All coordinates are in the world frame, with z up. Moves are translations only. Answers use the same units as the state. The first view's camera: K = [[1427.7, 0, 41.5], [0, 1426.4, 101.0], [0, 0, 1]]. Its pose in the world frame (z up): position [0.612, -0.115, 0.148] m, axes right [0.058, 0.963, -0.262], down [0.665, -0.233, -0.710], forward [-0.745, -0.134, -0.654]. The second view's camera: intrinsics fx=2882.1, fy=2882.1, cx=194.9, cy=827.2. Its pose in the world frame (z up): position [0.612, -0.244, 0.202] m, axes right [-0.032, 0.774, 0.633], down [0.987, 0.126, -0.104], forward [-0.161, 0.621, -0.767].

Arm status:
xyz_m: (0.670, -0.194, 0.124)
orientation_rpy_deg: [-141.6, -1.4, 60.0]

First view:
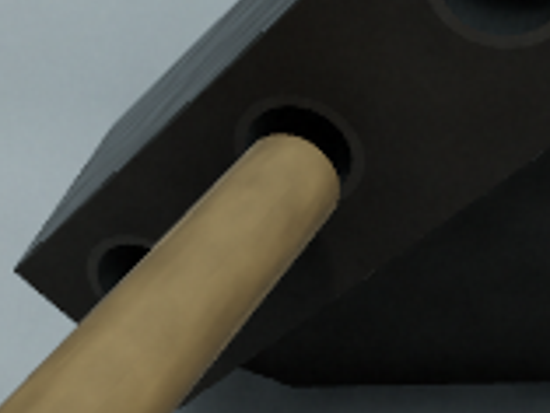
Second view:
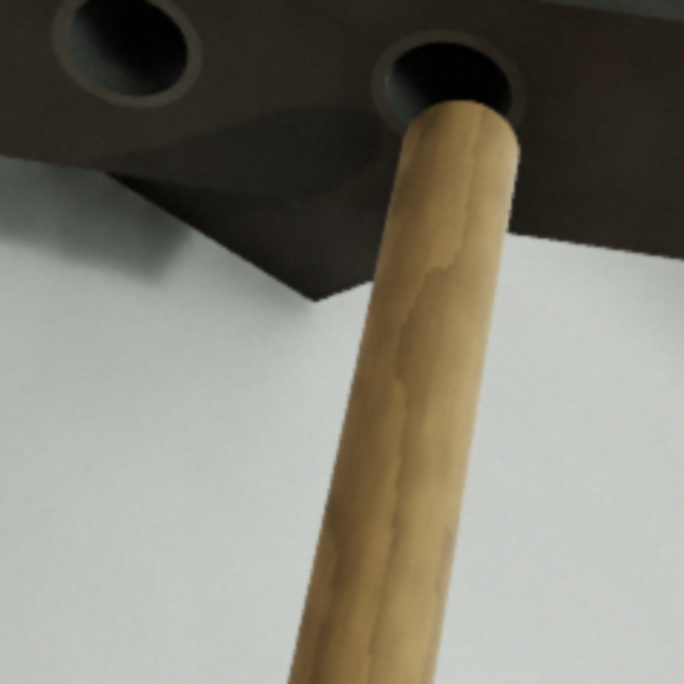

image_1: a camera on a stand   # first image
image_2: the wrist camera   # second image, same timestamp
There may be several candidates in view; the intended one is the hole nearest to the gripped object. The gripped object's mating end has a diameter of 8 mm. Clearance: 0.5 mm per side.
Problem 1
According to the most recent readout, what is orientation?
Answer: [-141.6, -1.4, 60.0]
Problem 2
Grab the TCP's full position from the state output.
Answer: (0.670, -0.194, 0.124)
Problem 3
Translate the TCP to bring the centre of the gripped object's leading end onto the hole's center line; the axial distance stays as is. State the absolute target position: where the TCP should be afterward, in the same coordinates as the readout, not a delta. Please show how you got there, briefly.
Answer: Now at (0.670, -0.194, 0.124)
Move by (0.000, -0.001, -0.001)
x: 0.670 + 0.000 = 0.670
y: -0.194 - 0.001 = -0.195
z: 0.124 - 0.001 = 0.123
Answer: (0.670, -0.195, 0.123)
